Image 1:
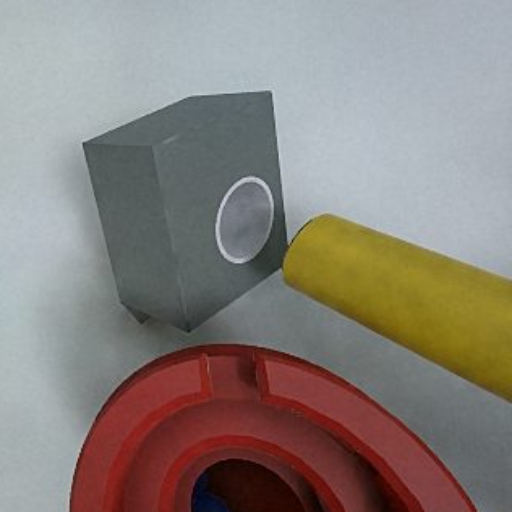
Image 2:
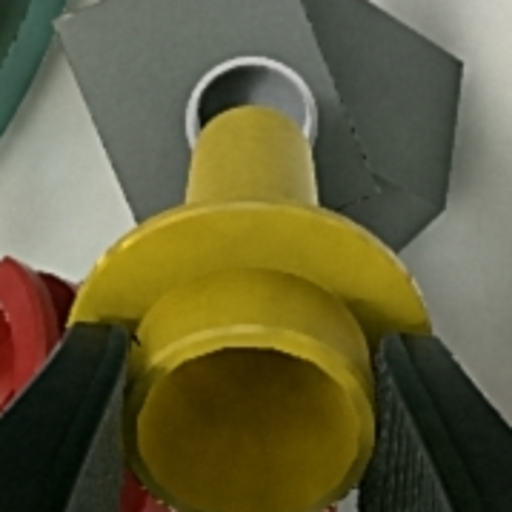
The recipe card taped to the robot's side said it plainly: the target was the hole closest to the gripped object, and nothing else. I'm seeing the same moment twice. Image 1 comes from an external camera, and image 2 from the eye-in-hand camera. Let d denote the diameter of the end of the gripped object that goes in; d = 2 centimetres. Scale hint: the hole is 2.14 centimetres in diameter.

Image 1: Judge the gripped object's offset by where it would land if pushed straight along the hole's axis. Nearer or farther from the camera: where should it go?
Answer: nearer
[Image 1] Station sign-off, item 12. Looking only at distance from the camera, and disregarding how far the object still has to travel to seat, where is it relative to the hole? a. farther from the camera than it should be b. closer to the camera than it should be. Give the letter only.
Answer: a
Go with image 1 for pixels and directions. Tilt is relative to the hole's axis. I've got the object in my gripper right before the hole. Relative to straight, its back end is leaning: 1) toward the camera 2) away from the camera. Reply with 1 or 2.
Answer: 2
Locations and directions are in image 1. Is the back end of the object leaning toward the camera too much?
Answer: No
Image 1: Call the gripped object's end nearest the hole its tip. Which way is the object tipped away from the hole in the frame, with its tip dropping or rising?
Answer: rising
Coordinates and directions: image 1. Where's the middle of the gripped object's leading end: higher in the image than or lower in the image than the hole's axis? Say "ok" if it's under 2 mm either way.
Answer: Lower
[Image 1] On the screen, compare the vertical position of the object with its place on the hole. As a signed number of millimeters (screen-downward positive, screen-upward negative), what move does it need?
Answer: -4.3 mm
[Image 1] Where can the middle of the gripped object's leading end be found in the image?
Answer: (308, 250)
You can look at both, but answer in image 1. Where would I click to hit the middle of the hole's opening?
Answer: (245, 220)
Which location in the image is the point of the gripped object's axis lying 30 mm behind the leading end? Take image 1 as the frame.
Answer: (462, 318)
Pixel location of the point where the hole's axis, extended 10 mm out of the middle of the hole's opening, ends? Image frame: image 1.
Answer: (282, 227)
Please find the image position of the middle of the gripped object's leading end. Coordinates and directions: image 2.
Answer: (252, 160)
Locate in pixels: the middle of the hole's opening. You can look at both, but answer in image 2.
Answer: (251, 122)
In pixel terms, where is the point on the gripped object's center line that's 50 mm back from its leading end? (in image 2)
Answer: (250, 306)
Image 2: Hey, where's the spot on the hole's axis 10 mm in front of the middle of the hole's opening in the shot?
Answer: (251, 129)
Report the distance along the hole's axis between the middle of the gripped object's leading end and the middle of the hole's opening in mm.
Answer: 17.0 mm
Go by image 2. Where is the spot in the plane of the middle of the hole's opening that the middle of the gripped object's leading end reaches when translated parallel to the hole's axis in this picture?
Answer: (252, 145)
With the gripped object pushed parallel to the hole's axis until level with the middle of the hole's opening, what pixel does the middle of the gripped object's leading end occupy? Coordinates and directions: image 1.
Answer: (244, 236)
